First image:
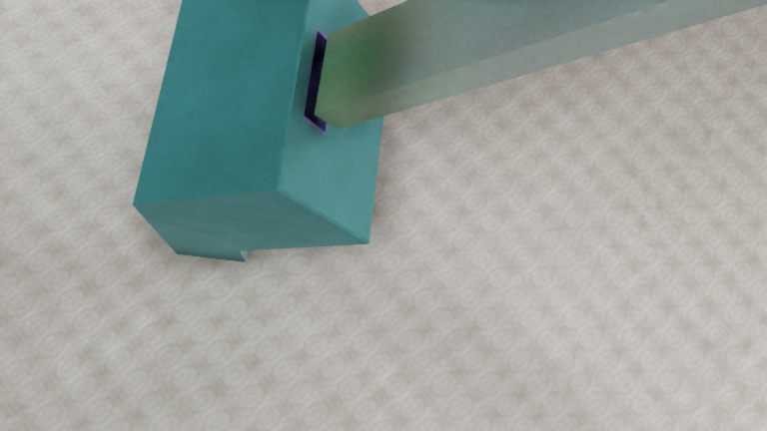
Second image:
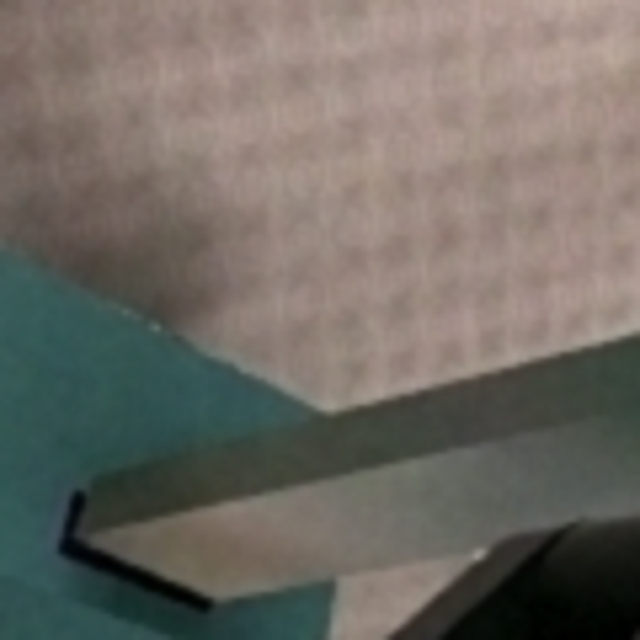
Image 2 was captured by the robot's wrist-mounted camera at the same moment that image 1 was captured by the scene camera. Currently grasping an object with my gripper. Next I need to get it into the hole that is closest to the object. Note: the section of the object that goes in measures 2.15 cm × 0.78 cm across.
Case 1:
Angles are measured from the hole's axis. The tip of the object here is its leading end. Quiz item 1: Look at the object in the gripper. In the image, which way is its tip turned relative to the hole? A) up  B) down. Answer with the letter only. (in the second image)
A
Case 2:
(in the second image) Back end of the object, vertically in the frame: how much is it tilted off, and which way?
7°, down
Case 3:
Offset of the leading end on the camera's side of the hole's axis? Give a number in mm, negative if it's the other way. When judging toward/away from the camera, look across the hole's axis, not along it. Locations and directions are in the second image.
-0.6
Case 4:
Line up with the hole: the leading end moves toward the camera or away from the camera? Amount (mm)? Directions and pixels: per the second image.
toward, 0.6 mm
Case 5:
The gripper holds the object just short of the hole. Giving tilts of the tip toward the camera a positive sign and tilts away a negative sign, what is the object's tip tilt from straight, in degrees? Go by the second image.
-7°
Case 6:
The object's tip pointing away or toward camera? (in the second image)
away
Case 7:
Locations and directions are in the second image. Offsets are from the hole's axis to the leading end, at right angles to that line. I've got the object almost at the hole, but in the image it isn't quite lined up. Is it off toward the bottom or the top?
top
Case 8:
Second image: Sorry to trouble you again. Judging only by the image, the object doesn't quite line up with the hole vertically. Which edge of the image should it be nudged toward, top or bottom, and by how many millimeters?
Bottom, 0.7 mm
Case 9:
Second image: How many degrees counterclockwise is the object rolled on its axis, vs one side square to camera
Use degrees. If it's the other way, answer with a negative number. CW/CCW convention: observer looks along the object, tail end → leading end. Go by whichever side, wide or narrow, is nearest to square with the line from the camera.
-31
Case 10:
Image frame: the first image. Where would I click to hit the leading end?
(332, 81)
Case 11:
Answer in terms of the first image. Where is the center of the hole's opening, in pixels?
(321, 81)
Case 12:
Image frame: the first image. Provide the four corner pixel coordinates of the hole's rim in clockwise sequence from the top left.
(317, 30), (336, 50), (324, 131), (303, 115)
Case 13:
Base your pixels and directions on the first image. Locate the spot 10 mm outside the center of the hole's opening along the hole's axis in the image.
(358, 73)
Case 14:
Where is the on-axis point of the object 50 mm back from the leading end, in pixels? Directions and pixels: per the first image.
(531, 10)
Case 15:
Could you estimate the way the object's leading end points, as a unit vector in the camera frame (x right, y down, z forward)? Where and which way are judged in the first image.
[-0.78, 0.13, 0.61]
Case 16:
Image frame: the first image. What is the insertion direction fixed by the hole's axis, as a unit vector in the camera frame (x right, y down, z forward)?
[-0.88, 0.07, 0.48]
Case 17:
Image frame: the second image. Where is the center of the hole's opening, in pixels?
(142, 552)
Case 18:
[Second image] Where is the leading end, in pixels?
(157, 539)
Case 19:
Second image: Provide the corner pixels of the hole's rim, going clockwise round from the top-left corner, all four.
(73, 488), (221, 550), (209, 614), (56, 554)
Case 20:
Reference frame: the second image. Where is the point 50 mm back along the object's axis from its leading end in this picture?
(437, 476)
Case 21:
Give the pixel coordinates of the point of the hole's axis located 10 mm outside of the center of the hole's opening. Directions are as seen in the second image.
(196, 528)
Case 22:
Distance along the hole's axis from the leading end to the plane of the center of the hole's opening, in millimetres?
2.5 mm
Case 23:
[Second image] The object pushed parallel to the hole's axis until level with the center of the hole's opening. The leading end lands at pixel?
(144, 545)
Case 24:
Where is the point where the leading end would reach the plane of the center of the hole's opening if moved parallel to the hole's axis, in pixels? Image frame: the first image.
(323, 83)
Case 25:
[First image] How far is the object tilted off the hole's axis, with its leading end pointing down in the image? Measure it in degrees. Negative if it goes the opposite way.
6
